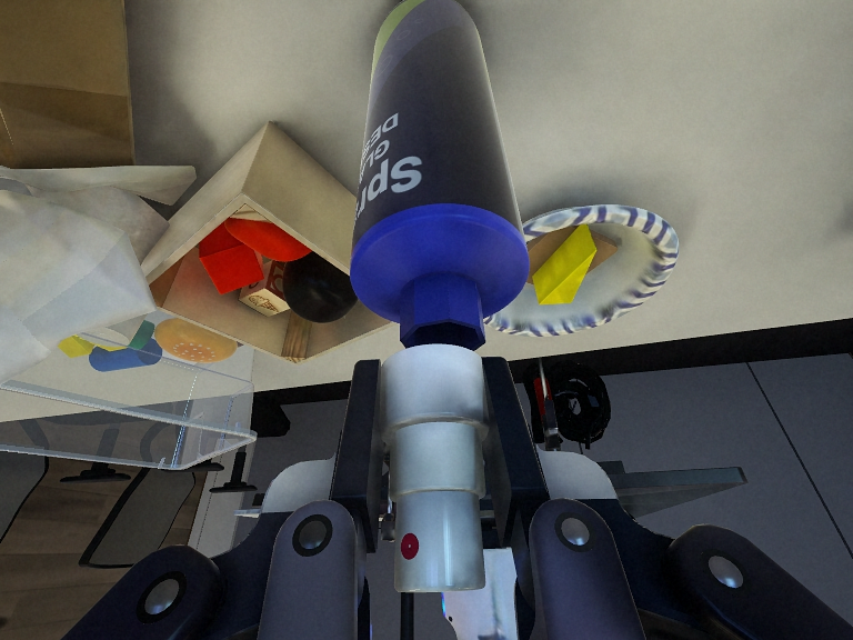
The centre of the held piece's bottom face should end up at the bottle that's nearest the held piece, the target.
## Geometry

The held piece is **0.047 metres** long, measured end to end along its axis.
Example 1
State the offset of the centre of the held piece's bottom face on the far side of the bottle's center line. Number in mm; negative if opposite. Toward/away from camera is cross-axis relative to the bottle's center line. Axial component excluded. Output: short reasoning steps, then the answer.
Leading end at [432, 369], bottle at [443, 341]
Gap along the axis ≈ 4.9 mm
Pushed straight on, it lands at [432, 353]
Its miss has a component of 10.7 px farther from the camera
Scale that way ≈ 1.78 px/mm
Offset = 10.7 / 1.78 = 6.0 mm
Answer: +6.0
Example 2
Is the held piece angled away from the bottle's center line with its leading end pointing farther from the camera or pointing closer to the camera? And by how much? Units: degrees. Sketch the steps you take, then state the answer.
If it were straight, the held piece would be seen about 65° from end-on
It's seen about 63° from end-on
Its rear end leans 65 - 63 = 2° closer to the camera, so its leading end points farther from the camera
Answer: Farther, 2°
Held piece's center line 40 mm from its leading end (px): [441, 547]
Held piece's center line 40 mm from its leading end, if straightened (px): [438, 547]
